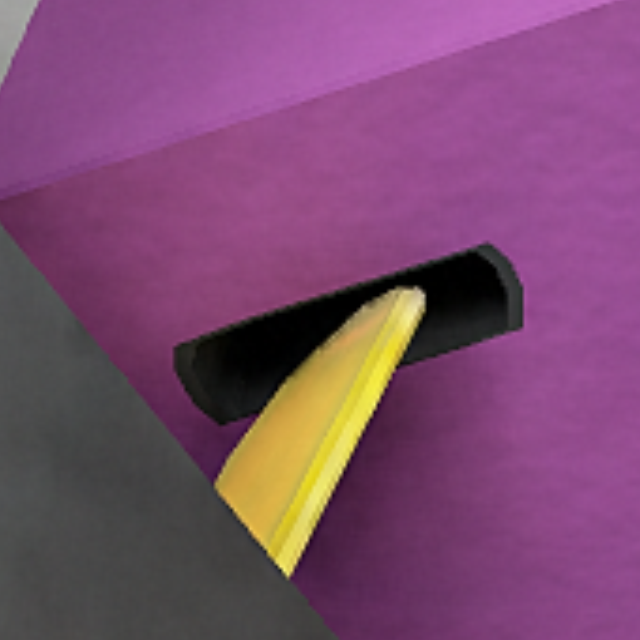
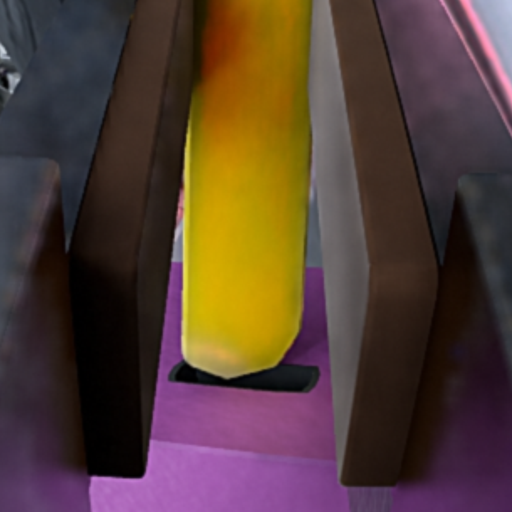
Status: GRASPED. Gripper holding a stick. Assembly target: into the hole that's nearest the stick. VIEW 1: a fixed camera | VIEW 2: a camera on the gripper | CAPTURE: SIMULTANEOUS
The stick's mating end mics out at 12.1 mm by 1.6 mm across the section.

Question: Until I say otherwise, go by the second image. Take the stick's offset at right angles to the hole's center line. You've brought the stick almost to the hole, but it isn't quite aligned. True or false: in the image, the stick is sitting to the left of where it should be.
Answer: True
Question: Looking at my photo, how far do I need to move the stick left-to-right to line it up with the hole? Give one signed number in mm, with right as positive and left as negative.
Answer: +1 mm
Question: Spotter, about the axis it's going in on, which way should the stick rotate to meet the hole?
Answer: Clockwise
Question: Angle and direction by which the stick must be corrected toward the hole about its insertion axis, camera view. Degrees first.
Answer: 26° clockwise
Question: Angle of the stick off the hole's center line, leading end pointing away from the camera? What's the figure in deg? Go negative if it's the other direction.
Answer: 5
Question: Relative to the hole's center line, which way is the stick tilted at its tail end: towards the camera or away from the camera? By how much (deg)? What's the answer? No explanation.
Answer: 5° towards
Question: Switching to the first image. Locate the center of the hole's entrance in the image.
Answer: [351, 334]
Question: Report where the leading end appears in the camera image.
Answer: [360, 323]
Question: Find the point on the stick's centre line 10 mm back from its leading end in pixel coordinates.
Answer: [292, 446]
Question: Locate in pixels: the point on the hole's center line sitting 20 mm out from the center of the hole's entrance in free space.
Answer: [298, 568]
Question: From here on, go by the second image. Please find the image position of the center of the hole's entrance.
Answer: [243, 374]
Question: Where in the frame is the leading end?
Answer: [237, 377]
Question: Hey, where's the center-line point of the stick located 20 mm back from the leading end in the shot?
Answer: [243, 212]
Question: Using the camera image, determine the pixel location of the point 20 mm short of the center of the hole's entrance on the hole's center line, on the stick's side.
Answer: [209, 205]
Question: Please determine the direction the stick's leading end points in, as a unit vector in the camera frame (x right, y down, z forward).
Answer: [-0.01, 0.91, 0.40]
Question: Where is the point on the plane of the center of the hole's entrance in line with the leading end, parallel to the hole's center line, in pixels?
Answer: [237, 376]
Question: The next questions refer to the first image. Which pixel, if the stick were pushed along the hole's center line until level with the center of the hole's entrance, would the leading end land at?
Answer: [359, 325]
